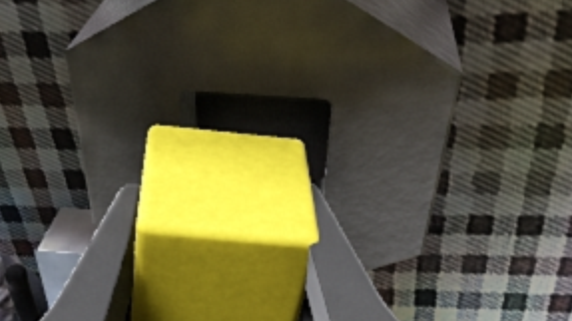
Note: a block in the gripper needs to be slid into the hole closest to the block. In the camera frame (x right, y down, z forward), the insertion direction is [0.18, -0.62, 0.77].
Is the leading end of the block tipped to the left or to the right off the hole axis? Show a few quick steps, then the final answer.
Leading end at [218, 189]
20 mm back along its center line: [217, 265]
If it were straight, that would be at [198, 260]
The difference has a component of 19.6 px to the right
At about 6.09 px/mm, that's 19.6 / 6.09 = 3.2 mm
Its rear end leans asin(3.2 / 20) = 9° that way, so its leading end points to the left
Answer: Left
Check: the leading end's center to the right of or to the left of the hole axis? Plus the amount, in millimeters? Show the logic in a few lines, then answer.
Leading end at [218, 189], hole at [253, 159]
Gap along the axis ≈ 18.3 mm
Pushed straight in, it lands at [233, 137]
Its miss has a component of 24.6 px to the left
Scale that way ≈ 4.82 px/mm
Offset = 24.6 / 4.82 = 5.1 mm
Answer: Left, 5.1 mm
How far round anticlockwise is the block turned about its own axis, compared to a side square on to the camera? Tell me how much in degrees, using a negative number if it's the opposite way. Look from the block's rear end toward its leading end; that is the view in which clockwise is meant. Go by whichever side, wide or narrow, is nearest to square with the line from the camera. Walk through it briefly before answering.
Across its leading end, its midline runs from [145, 182] to [291, 196]
Square to the camera, that would run from [145, 188] to [292, 190]
So it's rolled about 6° clockwise
Answer: -6
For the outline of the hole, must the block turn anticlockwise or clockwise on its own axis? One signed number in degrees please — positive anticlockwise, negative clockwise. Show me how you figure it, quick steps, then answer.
Across its leading end, its midline runs from [145, 182] to [291, 196]
Matched to the hole, that would run from [145, 190] to [292, 188]
So it's rolled about 8° clockwise
Answer: 8
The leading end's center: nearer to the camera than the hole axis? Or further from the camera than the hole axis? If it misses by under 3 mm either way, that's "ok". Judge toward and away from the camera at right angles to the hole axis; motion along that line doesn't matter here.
Nearer
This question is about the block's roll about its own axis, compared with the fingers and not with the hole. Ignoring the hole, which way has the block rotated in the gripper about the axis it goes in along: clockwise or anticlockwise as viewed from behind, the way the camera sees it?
clockwise
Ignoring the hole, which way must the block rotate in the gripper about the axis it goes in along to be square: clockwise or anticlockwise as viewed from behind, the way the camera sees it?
anticlockwise
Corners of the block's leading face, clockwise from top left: [149, 120], [305, 136], [278, 248], [141, 236]
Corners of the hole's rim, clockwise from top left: [178, 89], [332, 99], [321, 222], [184, 210]
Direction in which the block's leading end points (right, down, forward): [0.02, -0.66, 0.75]
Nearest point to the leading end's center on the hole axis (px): [240, 212]
